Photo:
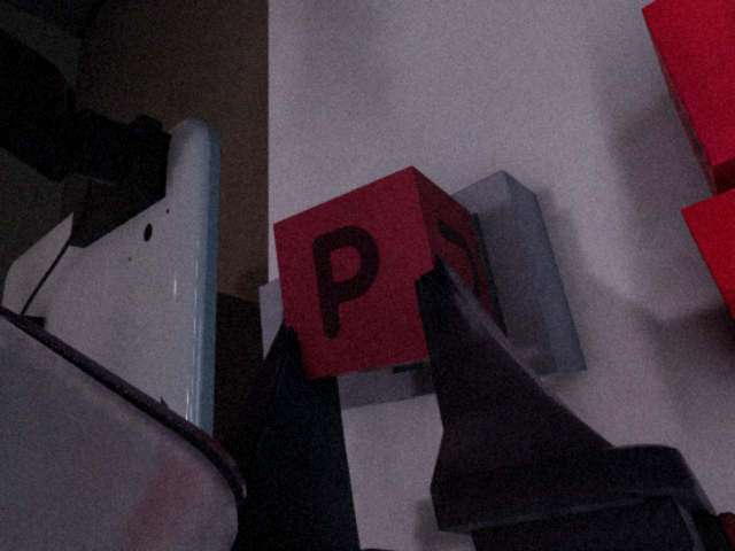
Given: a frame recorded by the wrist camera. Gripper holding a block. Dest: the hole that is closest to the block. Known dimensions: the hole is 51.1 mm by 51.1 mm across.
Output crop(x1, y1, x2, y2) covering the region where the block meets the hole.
crop(270, 160, 600, 490)
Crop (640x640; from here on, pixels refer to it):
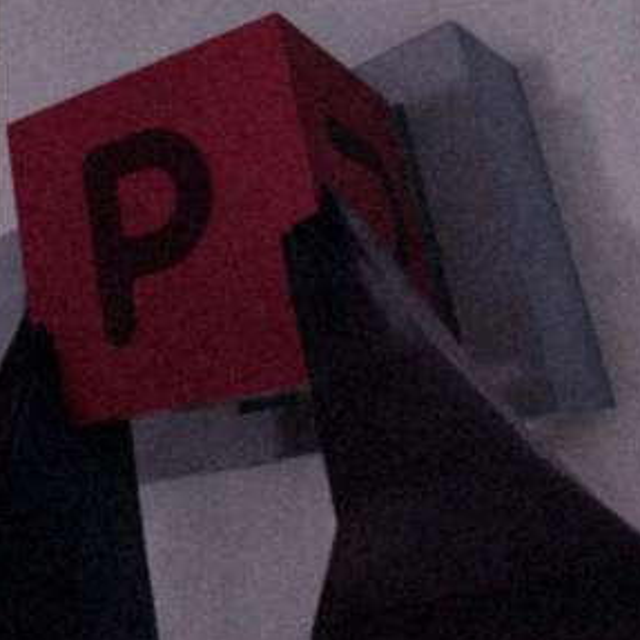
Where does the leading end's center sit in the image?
(293, 260)
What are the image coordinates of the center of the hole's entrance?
(316, 265)
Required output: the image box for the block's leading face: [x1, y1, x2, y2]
[165, 99, 451, 409]
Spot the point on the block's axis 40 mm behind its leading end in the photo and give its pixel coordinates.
(187, 238)
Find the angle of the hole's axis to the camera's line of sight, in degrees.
33°
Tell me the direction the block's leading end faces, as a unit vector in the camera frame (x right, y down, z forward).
[0.51, 0.12, 0.85]
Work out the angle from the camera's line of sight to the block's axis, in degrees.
24°
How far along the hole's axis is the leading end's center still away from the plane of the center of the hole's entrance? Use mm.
9.3 mm
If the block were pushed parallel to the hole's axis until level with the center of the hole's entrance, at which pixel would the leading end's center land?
(319, 265)
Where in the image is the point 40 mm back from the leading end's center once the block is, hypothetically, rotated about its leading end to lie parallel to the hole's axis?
(149, 232)
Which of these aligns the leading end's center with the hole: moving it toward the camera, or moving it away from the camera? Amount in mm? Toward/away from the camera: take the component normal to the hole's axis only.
Away, 0.7 mm
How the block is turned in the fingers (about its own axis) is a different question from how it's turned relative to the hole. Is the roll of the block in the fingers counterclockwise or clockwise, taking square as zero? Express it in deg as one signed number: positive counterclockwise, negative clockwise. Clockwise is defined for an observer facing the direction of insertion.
-8
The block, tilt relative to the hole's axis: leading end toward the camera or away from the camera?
Away
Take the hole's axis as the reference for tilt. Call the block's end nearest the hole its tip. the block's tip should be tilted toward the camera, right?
yes
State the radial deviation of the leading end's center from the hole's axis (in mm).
0.7 mm
